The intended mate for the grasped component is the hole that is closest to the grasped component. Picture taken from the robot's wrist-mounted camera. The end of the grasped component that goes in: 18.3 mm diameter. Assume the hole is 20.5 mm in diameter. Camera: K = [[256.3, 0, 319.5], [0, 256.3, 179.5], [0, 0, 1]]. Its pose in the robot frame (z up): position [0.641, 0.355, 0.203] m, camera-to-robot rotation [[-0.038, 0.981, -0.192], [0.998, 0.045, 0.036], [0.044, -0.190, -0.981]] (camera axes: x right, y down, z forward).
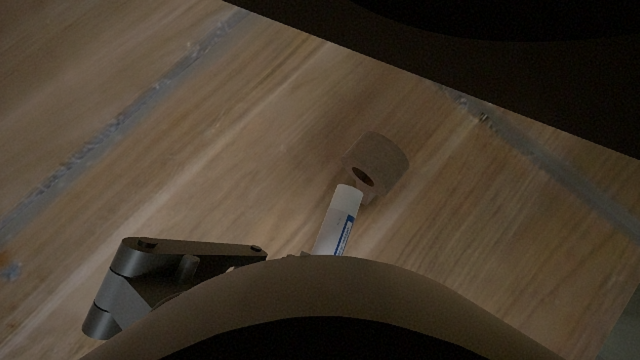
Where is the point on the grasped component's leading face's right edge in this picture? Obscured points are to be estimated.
(363, 194)
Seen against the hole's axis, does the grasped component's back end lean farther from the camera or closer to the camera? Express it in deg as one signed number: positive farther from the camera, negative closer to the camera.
-3
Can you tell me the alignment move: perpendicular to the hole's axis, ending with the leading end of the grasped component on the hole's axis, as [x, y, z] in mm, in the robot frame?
[0.5, 0.6, -10.8]
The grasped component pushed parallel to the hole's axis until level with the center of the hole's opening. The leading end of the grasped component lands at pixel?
(365, 172)
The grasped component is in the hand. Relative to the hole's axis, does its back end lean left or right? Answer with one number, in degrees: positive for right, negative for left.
20
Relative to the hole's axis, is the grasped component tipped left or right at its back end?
right
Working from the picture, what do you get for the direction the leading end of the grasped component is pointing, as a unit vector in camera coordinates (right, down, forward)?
[0.36, -0.90, 0.26]
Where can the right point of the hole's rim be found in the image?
(373, 186)
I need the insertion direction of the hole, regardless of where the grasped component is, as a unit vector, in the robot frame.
[-0.77, 0.64, 0.00]
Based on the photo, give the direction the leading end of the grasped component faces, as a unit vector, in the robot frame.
[-0.94, 0.33, -0.06]
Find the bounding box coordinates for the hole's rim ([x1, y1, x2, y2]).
[351, 166, 374, 186]
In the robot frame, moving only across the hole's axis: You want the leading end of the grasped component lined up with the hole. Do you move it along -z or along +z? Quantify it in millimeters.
Hard to tell from this view: somewhere between 14 mm -z and 3 mm -z. A closer look or another angle would help.
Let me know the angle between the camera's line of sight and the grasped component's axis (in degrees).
75°
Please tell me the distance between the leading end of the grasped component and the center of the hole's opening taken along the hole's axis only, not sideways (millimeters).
16 mm
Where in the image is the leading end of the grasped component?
(350, 189)
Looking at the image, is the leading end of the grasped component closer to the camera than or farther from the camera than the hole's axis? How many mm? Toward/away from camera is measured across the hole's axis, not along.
Can't tell exactly from this view: somewhere between 13 mm closer and 2 mm closer. I'd look again from closer, or from another side.
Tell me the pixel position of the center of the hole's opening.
(362, 176)
